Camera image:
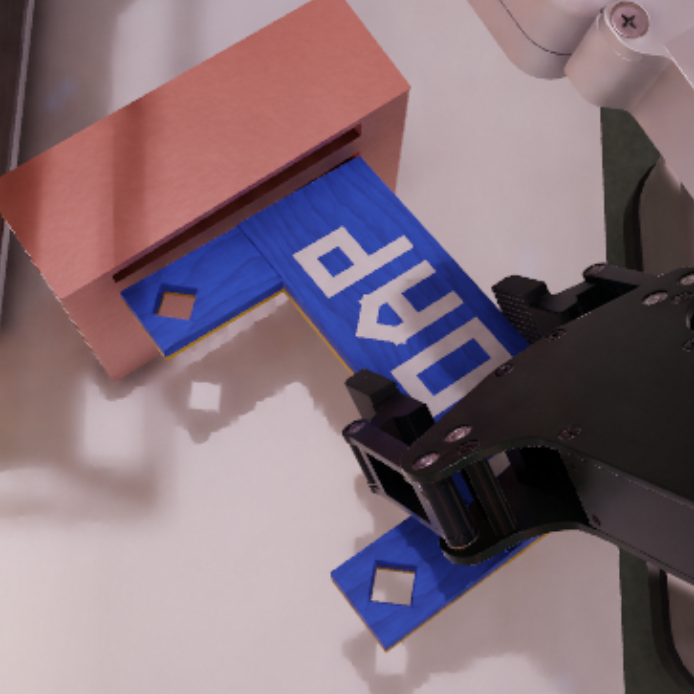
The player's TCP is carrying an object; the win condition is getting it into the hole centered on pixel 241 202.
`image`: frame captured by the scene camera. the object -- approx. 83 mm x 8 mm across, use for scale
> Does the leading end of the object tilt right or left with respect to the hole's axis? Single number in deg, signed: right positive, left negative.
-4
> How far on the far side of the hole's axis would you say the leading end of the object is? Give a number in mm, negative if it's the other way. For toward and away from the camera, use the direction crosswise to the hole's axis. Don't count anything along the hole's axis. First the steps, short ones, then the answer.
Leading end at (245, 227), hole at (241, 202)
Gap along the axis ≈ 3.8 mm
Pushed straight in, it lands at (238, 217)
Its miss has a component of 10.7 px away from the camera
Scale that way ≈ 1.14 px/mm
Offset = 10.7 / 1.14 = 9.4 mm
Answer: 9.4
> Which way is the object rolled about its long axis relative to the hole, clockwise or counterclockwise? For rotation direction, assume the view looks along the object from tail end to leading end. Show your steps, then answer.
Across its leading end, its midline runs from (121, 296) to (359, 163)
Matched to the hole, that would run from (125, 304) to (358, 154)
So it's rolled about 6° clockwise
Answer: Clockwise
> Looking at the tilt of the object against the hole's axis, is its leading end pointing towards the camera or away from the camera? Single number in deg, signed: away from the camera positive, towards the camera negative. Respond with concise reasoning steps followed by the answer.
If it were straight, the object would be seen about 71° from end-on
It's seen about 58° from end-on
Its tail end leans 71 - 58 = 13° towards the camera, so its leading end points away from the camera
Answer: 13
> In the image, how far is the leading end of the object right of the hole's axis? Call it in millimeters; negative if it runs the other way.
-3.4
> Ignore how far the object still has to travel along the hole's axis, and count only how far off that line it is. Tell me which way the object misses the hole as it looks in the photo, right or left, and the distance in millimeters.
Left, 3.4 millimeters
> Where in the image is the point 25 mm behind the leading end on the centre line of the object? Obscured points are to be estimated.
(292, 284)
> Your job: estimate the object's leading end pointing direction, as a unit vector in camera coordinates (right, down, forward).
[-0.62, -0.68, 0.38]
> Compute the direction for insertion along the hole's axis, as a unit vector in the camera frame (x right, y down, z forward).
[-0.59, -0.79, 0.17]
